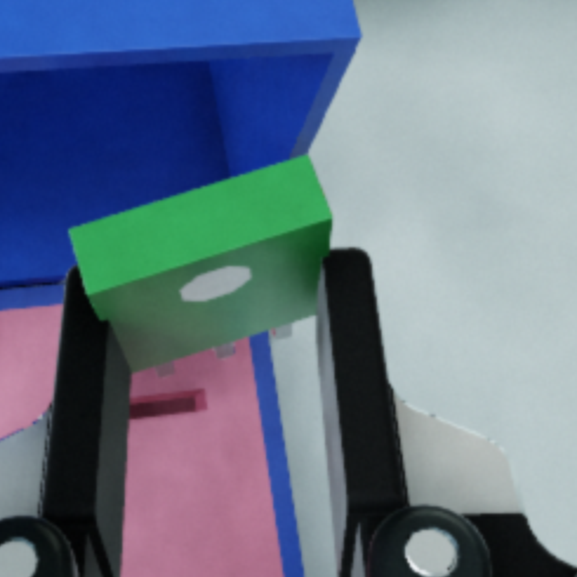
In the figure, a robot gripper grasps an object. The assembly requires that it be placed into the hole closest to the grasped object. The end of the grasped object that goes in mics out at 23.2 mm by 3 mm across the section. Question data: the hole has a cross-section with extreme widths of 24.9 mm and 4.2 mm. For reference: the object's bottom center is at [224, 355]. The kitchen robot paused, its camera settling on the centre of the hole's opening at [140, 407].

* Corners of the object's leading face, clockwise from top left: [161, 370], [284, 330], [288, 340], [164, 380]
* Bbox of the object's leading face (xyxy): [161, 330, 288, 380]
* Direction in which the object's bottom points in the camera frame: [0.08, 0.35, 0.93]
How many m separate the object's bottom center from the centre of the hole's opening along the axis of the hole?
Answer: Hard to tell from nearly end-on: roughly 0.0020 to 0.0220 m. A look from the side would settle it.
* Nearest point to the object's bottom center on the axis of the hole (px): [151, 395]
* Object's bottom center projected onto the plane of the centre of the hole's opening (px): [206, 370]
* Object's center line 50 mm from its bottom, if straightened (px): [299, 291]
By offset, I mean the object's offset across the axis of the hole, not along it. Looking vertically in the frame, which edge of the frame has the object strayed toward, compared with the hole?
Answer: The top edge
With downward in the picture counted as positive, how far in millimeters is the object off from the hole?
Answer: -6.9 mm
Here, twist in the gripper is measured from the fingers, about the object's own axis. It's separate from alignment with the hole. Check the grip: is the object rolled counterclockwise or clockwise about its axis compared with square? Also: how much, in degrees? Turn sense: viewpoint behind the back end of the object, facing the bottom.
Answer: Counterclockwise, 16°
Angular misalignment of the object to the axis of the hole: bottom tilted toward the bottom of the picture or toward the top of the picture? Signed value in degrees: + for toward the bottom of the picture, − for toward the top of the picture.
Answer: +8
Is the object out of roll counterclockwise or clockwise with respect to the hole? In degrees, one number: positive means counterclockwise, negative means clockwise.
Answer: +9
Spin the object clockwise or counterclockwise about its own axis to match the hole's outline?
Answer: Clockwise
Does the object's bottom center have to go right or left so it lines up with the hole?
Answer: Left
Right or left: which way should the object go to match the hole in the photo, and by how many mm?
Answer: Left, 12.3 mm
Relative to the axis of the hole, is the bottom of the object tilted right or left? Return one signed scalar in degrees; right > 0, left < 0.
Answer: +13
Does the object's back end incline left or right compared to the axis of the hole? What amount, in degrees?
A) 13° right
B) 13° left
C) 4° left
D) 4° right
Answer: B
